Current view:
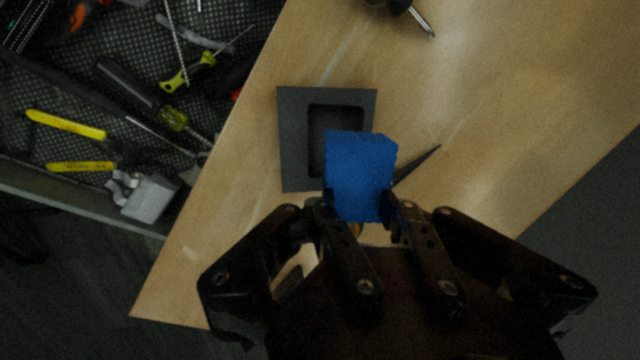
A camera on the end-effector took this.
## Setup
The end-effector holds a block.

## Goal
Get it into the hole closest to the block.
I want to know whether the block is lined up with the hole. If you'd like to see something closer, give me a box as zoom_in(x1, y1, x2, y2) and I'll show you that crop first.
zoom_in(250, 60, 440, 250)
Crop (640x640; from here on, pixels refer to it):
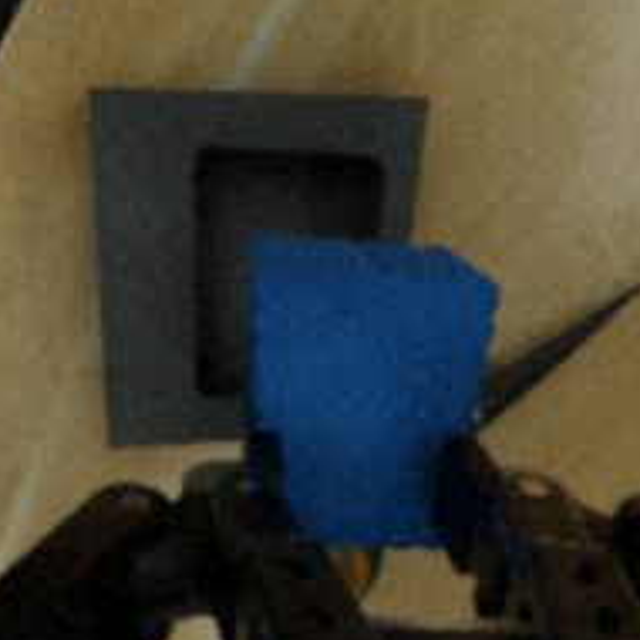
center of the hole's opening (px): (286, 280)
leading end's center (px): (340, 367)
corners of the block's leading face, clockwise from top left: (249, 233), (456, 238), (418, 482), (241, 479)
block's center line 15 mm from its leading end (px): (350, 392)
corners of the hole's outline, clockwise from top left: (193, 146), (387, 149), (362, 390), (193, 399)
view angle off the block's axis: 23 deg
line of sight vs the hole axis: 20 deg
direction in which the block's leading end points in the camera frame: [-0.01, -0.41, 0.91]
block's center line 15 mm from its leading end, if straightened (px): (362, 391)
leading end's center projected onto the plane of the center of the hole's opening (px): (307, 331)
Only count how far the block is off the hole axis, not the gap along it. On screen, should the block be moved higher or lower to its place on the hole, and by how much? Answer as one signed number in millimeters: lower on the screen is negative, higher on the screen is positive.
+14.8 mm
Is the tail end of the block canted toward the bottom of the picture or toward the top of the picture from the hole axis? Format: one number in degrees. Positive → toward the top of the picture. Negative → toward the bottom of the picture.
0
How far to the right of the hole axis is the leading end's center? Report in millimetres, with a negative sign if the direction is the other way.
6.5
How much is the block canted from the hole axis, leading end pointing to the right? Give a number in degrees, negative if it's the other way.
10
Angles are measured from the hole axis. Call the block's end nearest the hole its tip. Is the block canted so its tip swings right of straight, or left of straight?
Right
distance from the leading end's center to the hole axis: 16.2 mm
